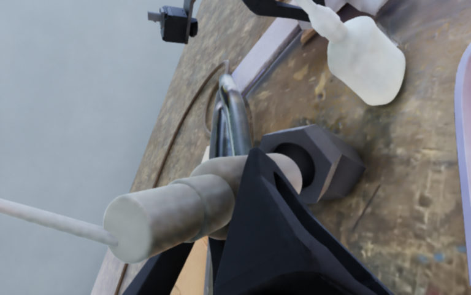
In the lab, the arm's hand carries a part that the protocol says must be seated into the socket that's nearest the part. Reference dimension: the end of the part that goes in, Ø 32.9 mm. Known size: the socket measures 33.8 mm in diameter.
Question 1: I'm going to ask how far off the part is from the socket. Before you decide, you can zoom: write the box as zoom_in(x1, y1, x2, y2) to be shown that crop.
zoom_in(110, 15, 390, 295)
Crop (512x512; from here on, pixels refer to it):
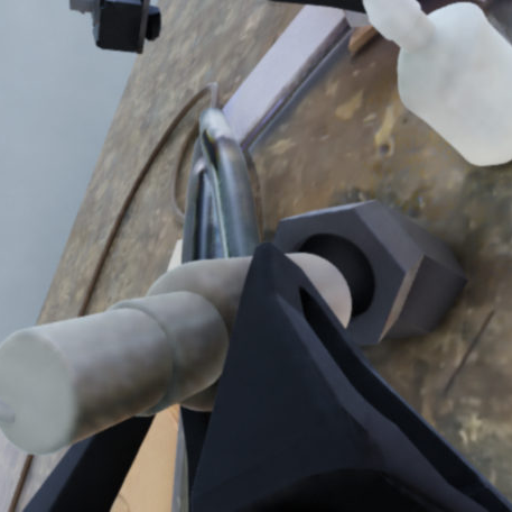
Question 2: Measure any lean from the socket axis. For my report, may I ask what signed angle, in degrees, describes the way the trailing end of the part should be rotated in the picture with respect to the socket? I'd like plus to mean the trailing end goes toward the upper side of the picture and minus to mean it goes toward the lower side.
-9.0°
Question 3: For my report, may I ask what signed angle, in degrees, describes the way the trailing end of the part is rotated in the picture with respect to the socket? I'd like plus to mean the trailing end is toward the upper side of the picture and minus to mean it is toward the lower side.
+9.0°
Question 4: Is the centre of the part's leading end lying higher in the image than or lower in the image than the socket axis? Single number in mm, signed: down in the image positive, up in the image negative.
5.0
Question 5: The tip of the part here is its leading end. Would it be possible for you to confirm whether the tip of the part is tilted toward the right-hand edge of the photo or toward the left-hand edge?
It is tilted toward the left-hand edge.
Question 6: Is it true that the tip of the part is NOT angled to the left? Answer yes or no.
no
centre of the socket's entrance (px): [326, 280]
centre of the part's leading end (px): [304, 301]
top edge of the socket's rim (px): [328, 233]
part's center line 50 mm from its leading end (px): [240, 322]
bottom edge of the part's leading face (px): [300, 349]
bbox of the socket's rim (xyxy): [282, 233, 374, 327]
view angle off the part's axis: 19.6°
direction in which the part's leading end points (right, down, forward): [0.45, 0.00, 0.89]
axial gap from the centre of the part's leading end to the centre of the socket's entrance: 11.6 mm
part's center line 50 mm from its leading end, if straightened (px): [231, 351]
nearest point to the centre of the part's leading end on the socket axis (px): [314, 288]
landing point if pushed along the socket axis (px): [316, 293]
